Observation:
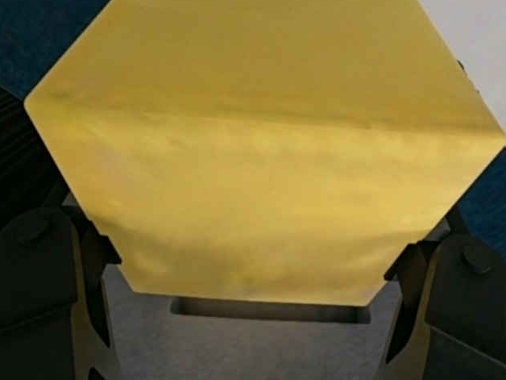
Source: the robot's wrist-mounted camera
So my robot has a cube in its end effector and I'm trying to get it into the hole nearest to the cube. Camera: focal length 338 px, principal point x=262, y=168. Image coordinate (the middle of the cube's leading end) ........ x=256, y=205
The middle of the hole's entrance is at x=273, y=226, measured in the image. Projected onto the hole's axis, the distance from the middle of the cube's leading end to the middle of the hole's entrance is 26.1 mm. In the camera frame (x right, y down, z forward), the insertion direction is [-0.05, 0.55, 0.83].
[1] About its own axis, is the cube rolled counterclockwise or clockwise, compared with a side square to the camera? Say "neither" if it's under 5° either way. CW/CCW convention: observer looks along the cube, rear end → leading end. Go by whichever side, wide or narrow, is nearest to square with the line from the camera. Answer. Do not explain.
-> neither
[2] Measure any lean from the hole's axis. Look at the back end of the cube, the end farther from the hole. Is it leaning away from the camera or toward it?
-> Away
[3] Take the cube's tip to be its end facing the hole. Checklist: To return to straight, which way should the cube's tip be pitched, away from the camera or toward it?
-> The tip should be pitched 8° away from the camera.
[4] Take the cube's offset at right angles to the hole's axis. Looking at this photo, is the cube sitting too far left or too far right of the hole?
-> It's sitting too far left.
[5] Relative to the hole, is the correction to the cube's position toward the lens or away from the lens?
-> Away from the lens
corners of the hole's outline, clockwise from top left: x=199, y=150, x=351, y=160, x=371, y=326, x=169, y=314
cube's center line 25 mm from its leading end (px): x=261, y=159
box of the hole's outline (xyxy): [169, 150, 371, 326]
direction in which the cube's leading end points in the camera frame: [-0.07, 0.66, 0.75]
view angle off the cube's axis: 35°
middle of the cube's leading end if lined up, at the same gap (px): x=279, y=198
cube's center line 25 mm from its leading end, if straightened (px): x=259, y=168
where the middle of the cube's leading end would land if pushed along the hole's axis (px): x=254, y=233
